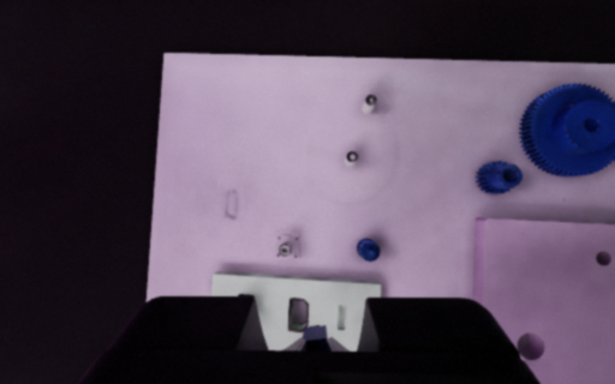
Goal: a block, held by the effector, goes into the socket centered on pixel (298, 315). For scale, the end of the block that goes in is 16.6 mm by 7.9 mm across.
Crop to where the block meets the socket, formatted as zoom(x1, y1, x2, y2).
zoom(240, 254, 370, 384)
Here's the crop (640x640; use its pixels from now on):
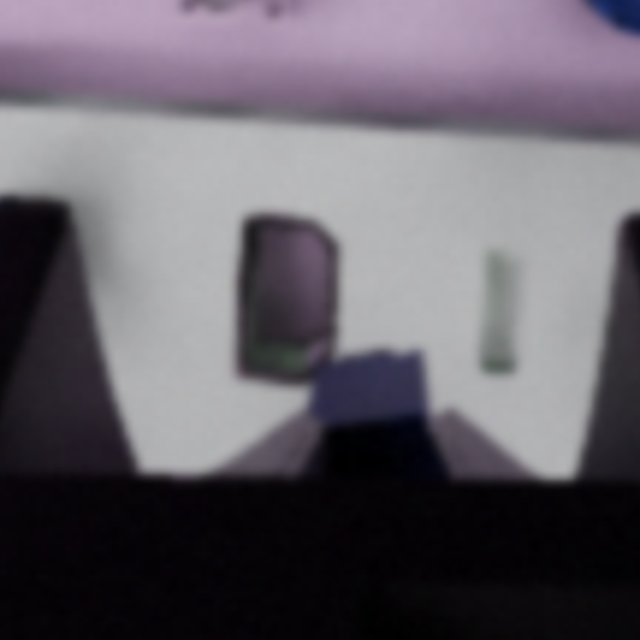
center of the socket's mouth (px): (287, 300)
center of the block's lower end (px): (383, 426)
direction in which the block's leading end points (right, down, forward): [0.04, 0.11, 0.99]
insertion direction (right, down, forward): [0.05, 0.04, 1.00]
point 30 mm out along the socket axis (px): (267, 398)
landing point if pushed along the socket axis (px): (386, 310)
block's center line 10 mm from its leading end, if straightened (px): (382, 470)
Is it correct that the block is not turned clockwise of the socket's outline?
Yes
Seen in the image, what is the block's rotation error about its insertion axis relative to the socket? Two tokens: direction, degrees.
anticlockwise 11
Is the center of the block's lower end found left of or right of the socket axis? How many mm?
right, 14 mm
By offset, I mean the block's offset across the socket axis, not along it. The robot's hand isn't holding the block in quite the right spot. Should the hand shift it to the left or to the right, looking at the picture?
It should shift it to the left.
